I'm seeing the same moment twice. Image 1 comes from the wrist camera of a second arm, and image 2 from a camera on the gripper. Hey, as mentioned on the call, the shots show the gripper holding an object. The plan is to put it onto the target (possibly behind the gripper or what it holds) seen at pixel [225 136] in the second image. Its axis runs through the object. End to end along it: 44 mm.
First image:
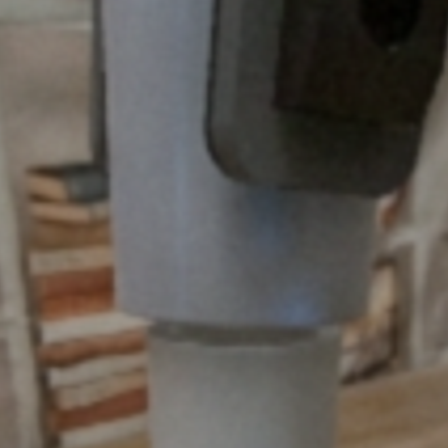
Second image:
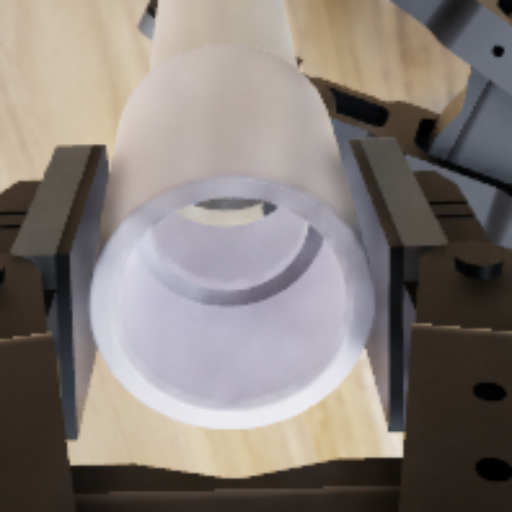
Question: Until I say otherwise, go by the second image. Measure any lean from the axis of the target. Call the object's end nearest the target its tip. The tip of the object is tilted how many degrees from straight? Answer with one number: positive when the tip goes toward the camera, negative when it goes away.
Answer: -2°
